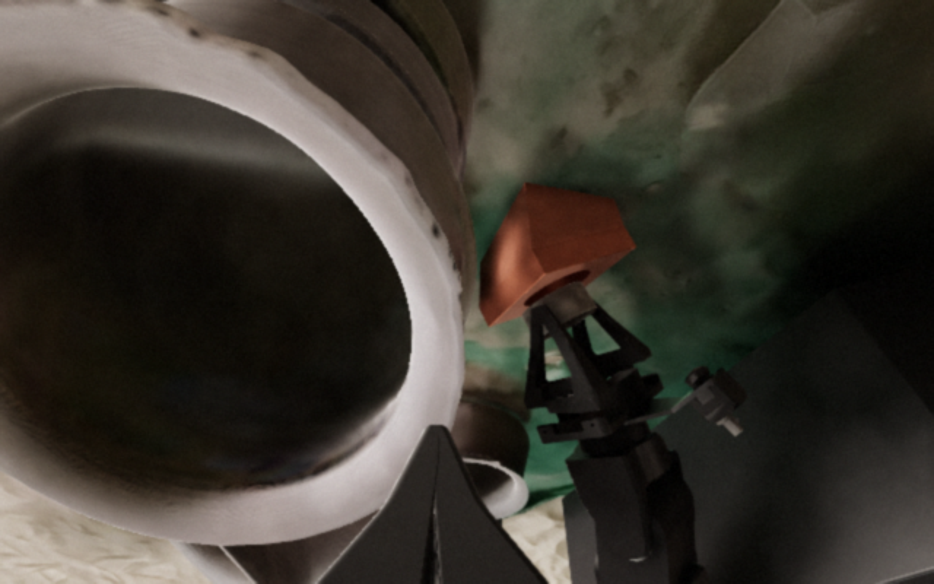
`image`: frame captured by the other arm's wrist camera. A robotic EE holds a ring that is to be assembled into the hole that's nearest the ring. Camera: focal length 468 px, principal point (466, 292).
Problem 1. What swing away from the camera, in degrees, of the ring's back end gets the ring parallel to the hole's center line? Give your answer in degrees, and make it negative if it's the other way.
-2
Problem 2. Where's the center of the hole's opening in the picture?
(557, 288)
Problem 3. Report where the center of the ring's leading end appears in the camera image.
(551, 299)
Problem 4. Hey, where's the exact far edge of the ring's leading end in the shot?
(553, 303)
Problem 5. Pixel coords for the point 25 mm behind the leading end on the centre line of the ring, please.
(566, 324)
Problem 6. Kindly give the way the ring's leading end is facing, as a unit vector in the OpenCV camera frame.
[-0.46, -0.85, 0.26]
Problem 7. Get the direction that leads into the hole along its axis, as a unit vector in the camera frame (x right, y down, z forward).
[-0.41, -0.87, 0.28]
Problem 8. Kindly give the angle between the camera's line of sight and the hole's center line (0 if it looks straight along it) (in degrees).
78°
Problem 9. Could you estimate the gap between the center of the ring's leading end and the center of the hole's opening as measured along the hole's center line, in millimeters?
5.7 mm
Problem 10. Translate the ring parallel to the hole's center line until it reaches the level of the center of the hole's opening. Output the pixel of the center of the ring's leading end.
(548, 293)
